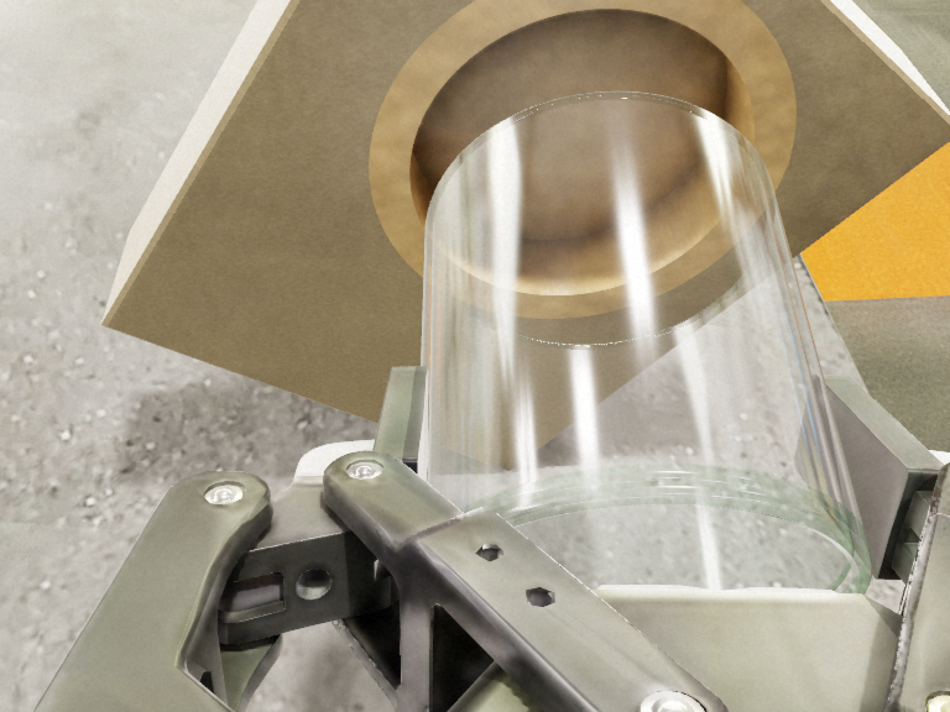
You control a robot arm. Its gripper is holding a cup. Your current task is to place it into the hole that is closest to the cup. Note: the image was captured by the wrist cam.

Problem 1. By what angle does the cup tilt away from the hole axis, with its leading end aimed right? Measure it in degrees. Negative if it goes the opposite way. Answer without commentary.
5

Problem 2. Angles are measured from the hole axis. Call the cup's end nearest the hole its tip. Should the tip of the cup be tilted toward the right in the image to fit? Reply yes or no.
no

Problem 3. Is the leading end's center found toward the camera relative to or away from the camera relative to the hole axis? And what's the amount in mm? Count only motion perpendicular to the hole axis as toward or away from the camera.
Away, 8 mm

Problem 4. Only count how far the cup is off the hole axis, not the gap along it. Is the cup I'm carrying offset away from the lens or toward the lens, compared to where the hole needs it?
It's offset away from the lens.

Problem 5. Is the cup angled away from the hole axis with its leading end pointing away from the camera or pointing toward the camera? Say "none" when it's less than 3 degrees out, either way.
none

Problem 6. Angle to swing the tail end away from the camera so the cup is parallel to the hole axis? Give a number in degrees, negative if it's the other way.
0

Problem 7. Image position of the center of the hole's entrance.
(581, 174)

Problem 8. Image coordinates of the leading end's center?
(595, 237)

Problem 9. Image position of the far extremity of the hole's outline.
(610, 288)

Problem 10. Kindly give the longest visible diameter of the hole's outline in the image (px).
352 px

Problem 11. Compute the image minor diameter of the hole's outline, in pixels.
276 px

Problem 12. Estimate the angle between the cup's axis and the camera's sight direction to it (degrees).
44 degrees

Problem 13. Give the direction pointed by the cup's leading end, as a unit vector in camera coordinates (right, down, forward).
[0.02, -0.78, 0.62]

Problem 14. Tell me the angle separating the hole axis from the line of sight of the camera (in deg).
39 degrees

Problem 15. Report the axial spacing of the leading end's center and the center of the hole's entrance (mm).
14 mm

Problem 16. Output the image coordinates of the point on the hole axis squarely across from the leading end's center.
(591, 213)

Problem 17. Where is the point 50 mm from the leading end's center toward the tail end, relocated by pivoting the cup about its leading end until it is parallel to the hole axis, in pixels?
(637, 404)

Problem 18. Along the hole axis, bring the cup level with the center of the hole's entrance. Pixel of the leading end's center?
(586, 198)
